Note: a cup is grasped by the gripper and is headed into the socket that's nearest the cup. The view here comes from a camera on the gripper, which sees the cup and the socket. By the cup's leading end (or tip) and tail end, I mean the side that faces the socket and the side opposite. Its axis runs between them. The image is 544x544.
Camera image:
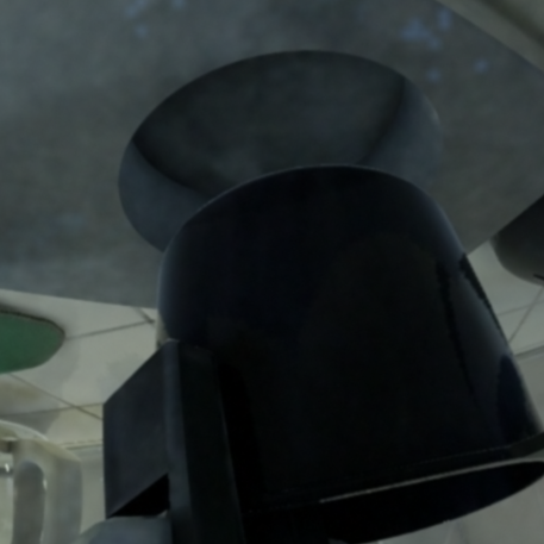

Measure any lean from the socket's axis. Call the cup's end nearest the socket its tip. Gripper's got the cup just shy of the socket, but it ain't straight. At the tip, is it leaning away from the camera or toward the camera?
Away

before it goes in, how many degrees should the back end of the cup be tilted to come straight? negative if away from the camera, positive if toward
-8°

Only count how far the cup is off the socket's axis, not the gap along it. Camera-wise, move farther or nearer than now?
Nearer

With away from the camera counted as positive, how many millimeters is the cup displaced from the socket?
13 mm

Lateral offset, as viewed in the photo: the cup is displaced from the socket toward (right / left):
Right

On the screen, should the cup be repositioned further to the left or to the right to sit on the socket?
It should be repositioned further to the left.
